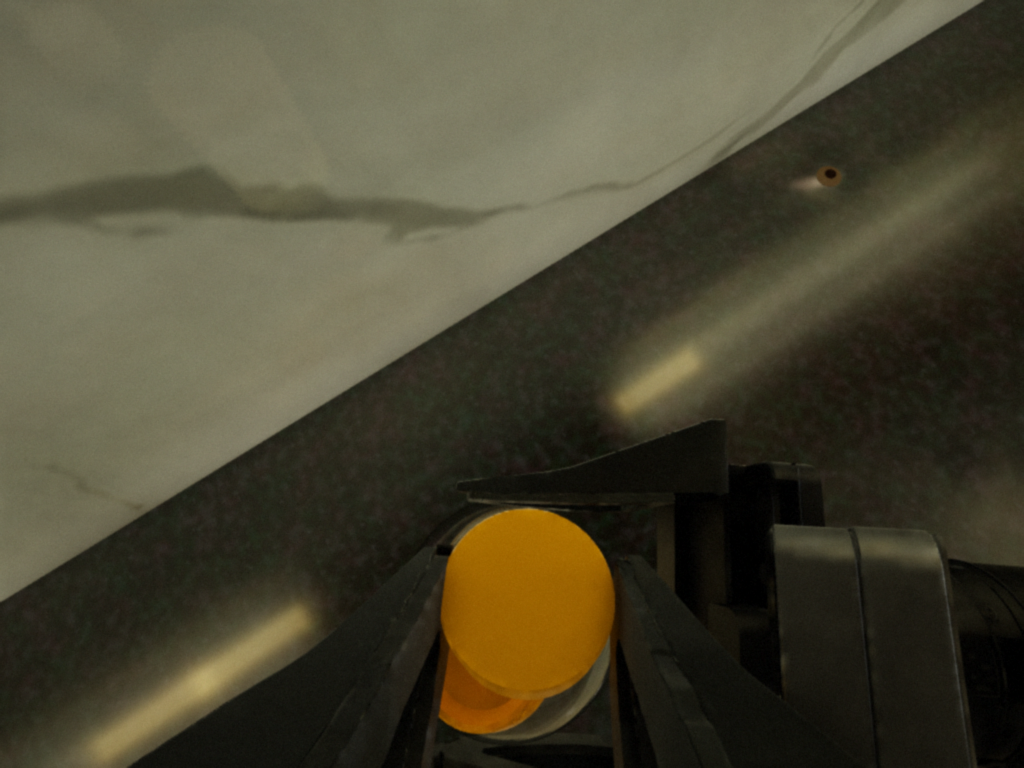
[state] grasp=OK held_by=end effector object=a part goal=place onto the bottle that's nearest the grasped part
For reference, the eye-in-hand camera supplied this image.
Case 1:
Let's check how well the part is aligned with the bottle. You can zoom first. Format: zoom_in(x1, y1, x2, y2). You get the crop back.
zoom_in(280, 288, 760, 768)
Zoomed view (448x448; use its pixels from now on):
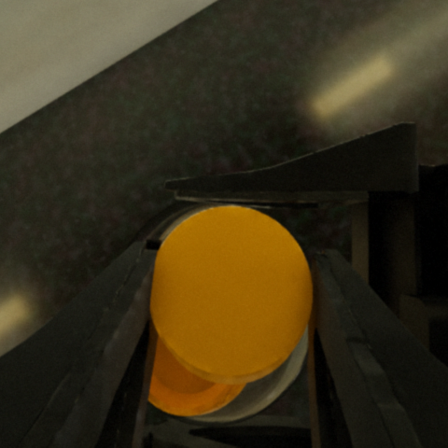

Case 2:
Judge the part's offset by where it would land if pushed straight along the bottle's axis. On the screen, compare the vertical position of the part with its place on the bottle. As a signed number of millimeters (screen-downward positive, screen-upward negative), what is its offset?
-12.2 mm

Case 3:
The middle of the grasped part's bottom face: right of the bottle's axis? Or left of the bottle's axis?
right

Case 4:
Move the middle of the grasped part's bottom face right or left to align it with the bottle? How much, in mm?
10.3 mm left

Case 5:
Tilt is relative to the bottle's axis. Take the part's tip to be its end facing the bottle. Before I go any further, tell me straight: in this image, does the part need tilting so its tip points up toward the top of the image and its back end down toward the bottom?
Yes

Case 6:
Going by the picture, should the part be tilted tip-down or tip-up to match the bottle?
tip-up
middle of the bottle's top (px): (185, 351)
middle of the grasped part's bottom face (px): (230, 297)
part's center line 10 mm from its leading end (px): (230, 286)
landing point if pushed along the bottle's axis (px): (232, 290)
